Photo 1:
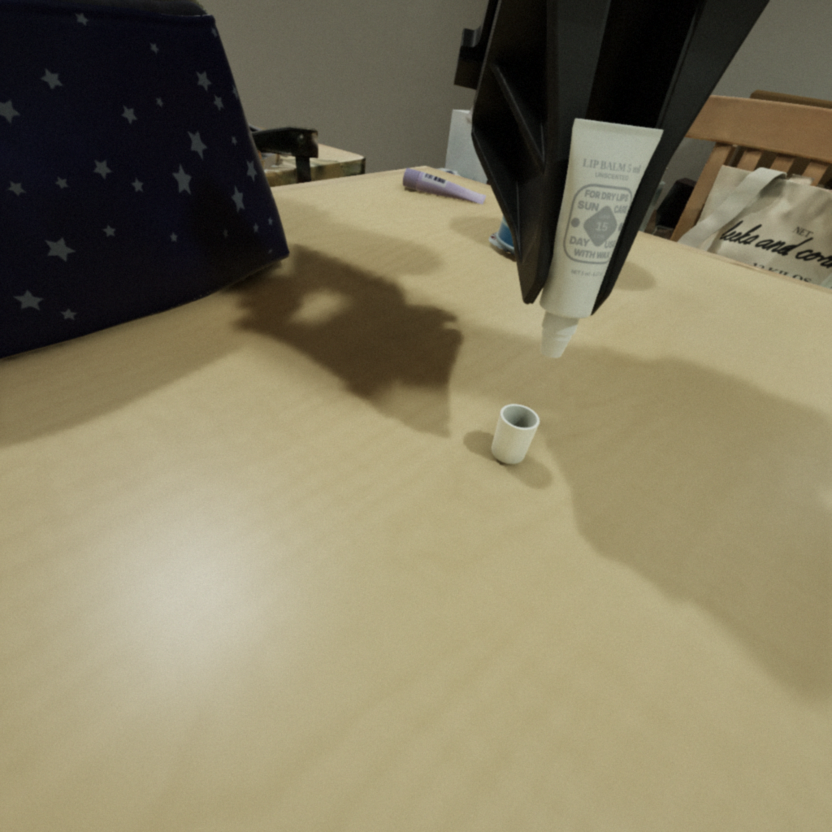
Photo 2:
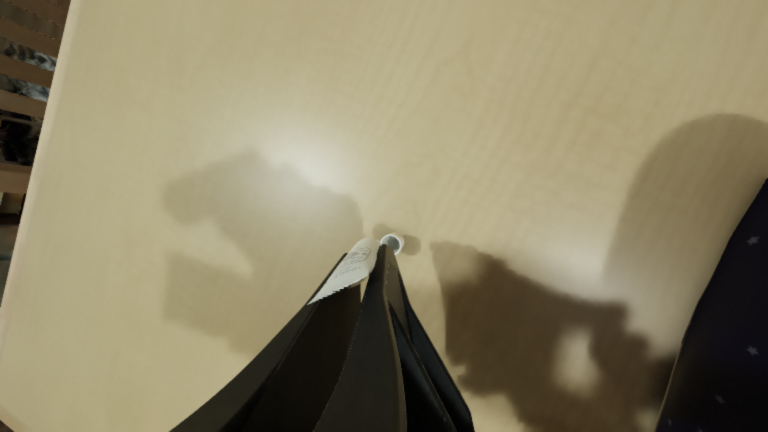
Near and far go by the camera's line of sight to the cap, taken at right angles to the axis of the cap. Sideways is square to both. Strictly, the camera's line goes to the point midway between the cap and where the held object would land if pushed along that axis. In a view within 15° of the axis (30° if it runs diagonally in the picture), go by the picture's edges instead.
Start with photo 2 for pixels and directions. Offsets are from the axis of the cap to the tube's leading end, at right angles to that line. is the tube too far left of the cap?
yes

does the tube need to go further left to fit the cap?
no

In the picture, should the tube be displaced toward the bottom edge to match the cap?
Yes

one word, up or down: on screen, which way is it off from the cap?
up

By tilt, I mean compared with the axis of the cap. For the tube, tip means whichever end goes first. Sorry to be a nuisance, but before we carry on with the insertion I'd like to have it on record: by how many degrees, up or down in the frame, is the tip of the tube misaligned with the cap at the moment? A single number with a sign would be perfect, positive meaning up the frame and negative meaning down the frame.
+6°

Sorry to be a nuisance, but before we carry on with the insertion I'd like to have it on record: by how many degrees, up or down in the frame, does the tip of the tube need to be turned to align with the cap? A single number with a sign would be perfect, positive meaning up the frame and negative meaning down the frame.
-6°

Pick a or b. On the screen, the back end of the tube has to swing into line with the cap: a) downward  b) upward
b
